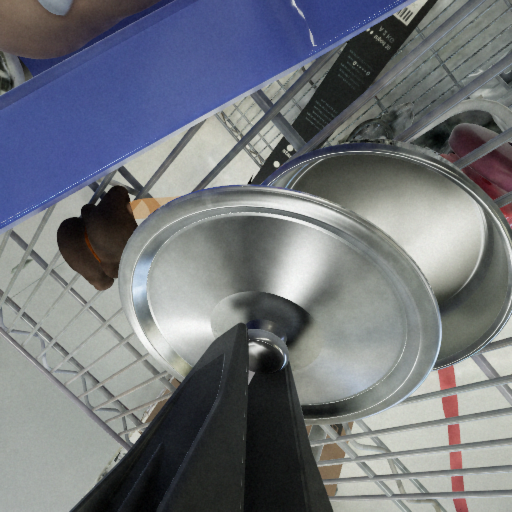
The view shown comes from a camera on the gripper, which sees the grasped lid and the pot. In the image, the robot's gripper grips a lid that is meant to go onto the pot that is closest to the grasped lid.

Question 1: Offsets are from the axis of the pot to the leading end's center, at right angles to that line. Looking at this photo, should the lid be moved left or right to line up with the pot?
It should be moved right.

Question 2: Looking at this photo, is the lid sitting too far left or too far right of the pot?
It's sitting too far left.

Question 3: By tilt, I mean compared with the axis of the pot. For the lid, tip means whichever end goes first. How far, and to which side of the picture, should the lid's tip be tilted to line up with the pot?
10° to the right

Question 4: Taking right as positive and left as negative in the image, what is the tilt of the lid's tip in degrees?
-10°
